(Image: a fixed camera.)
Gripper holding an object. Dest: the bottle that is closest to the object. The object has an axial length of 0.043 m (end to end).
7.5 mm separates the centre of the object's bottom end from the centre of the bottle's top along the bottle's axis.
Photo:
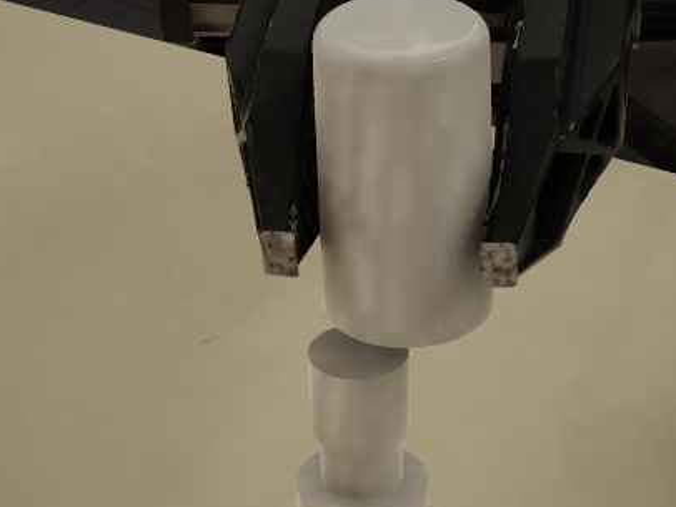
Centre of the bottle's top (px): [358, 346]
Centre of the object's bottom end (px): [409, 302]
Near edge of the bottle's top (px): [358, 375]
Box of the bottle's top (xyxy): [308, 318, 408, 374]
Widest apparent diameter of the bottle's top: 101 px
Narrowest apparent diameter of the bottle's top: 55 px
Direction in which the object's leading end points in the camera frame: [0.02, 0.83, 0.56]
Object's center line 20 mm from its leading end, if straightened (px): [407, 177]
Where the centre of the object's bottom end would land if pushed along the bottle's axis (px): [409, 346]
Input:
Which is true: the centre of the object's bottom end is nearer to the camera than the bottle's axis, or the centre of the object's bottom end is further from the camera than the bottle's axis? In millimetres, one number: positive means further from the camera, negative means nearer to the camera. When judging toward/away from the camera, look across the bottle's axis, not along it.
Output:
-0.3
